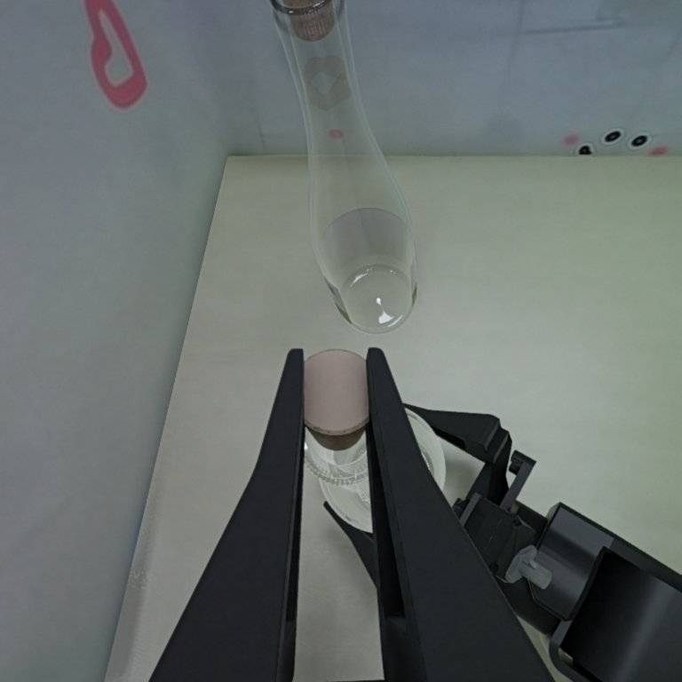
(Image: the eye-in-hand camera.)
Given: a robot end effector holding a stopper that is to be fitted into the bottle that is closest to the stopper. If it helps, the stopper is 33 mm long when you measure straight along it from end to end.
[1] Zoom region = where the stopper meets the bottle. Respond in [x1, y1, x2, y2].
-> [270, 310, 440, 480]
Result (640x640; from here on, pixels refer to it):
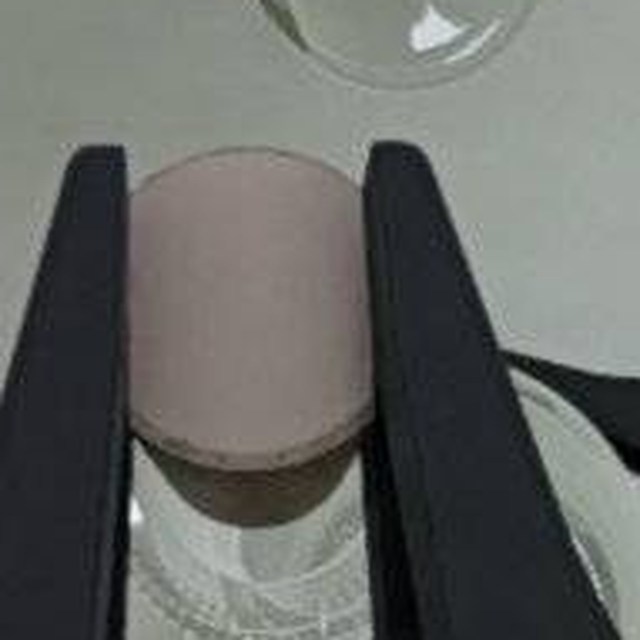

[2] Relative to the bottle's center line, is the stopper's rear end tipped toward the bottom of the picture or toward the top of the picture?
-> up

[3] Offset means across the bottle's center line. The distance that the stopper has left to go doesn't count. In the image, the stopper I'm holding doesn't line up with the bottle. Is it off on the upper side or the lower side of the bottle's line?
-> upper

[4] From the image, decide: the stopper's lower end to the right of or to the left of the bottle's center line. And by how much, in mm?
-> left, 0.1 mm

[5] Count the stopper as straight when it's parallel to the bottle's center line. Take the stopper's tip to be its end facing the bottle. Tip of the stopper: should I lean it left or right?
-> Right.

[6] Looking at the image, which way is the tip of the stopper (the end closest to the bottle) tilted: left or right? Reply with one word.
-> left
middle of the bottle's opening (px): (260, 457)
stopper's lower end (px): (255, 430)
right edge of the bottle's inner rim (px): (393, 454)
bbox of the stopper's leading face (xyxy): [153, 333, 357, 531]
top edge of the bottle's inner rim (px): (260, 326)
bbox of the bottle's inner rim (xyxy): [131, 326, 392, 592]
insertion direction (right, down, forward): [0.16, 0.31, 0.94]

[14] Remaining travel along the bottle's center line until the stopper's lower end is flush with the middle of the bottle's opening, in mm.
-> Hard to tell from nearly end-on: about 0 to 13 mm. A side view would help.
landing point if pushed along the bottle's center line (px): (259, 434)
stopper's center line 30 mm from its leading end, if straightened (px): (181, 365)
